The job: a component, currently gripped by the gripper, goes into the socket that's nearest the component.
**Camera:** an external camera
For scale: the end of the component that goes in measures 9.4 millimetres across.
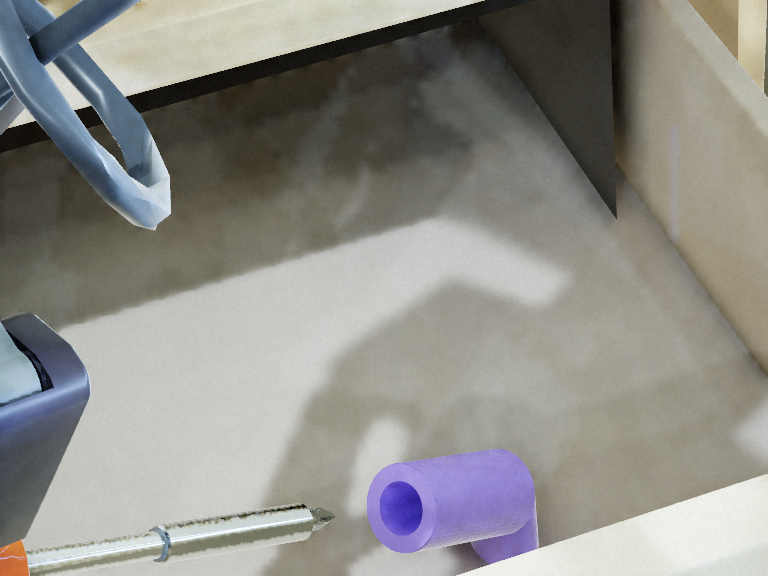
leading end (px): (333, 516)
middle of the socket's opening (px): (400, 508)
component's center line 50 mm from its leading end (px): (182, 540)
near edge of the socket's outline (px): (422, 504)
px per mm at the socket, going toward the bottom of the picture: 3.8
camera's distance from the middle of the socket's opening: 60.5 cm
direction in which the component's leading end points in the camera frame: [0.71, -0.05, 0.70]
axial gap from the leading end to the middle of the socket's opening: 29.2 mm
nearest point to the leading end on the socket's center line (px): (329, 520)
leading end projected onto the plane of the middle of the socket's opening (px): (404, 504)
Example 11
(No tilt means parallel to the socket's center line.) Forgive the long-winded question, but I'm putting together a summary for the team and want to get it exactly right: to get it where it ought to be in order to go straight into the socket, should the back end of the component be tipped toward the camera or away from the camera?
Toward
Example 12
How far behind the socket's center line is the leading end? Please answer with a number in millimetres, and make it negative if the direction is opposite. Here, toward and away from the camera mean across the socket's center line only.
-1.6
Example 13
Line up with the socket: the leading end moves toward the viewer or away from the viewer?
away
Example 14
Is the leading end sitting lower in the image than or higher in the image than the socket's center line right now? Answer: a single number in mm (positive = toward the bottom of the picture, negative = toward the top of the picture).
-0.9
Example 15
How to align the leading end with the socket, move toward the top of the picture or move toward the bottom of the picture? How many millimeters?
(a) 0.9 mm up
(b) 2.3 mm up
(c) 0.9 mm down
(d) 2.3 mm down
c
